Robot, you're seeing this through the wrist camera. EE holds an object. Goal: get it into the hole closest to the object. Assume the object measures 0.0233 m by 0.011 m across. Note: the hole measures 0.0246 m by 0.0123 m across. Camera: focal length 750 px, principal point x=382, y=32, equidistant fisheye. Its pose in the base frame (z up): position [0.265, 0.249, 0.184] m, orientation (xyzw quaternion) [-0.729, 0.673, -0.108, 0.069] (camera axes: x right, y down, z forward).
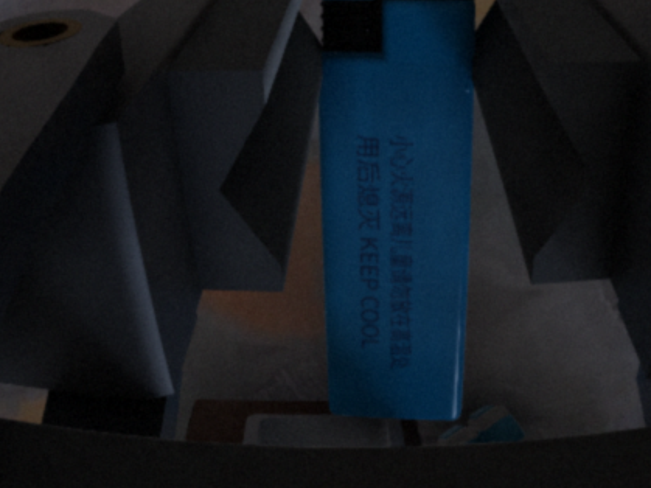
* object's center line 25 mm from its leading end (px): x=396, y=286
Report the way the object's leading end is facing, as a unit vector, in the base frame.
[-0.91, -0.10, -0.39]
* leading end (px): x=396, y=404
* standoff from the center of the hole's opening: 0.84 cm
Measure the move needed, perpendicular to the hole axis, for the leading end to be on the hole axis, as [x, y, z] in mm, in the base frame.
[-0.6, 13.4, -1.5]
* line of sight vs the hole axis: 53.0°
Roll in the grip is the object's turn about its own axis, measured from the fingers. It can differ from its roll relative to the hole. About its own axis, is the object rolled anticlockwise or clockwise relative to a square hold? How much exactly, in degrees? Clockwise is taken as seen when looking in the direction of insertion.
clockwise, 5.0°
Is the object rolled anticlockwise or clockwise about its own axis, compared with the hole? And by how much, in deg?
clockwise, 9.1°
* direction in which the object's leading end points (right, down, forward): [0.00, 0.99, 0.15]
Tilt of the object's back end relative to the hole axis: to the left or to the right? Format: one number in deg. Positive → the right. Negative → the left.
-0.7
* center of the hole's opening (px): x=323, y=436
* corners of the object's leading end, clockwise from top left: x=336, y=383, x=460, y=388, x=460, y=424, x=328, y=418
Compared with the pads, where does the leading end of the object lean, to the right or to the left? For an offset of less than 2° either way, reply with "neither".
neither
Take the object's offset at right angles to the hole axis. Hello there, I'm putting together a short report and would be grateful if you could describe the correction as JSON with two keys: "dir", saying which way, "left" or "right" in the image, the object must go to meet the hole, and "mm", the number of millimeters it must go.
{"dir": "left", "mm": 13.4}
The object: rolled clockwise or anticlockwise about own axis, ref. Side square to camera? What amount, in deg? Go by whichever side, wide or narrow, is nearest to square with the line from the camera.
clockwise, 4.0°
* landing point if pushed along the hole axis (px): x=395, y=439
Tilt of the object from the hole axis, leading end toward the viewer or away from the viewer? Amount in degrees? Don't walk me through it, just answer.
away, 2.6°
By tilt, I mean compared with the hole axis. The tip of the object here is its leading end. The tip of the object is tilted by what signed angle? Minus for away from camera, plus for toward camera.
-2.6°
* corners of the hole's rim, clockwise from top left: x=259, y=417, x=386, y=416, x=392, y=454, x=255, y=455
